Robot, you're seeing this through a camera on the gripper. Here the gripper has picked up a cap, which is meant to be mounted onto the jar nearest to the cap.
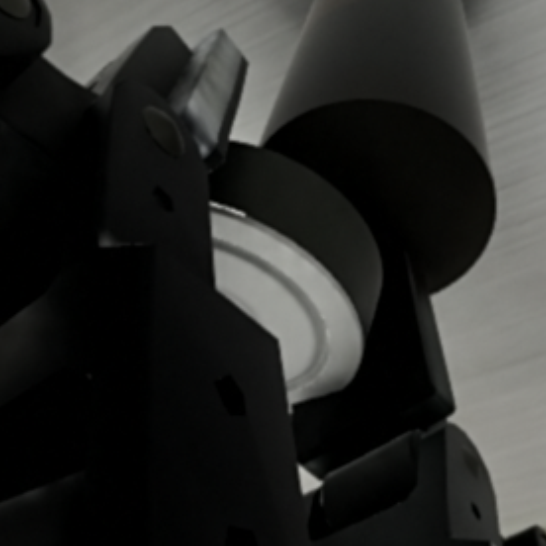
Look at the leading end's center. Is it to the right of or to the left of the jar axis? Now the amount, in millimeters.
left, 17.3 mm

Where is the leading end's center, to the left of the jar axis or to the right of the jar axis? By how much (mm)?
left, 17.3 mm

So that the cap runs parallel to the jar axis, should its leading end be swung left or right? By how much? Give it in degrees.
left, 5.9°

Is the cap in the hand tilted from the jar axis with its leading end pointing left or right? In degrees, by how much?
right, 5.9°

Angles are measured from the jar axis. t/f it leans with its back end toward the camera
false

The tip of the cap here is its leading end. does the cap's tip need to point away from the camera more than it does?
yes
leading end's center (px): (241, 254)
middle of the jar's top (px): (368, 214)
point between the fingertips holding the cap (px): (277, 181)
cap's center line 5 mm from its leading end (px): (229, 279)
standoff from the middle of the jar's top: 15.0 mm
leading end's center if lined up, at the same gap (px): (361, 274)
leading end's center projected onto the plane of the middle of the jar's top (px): (261, 196)
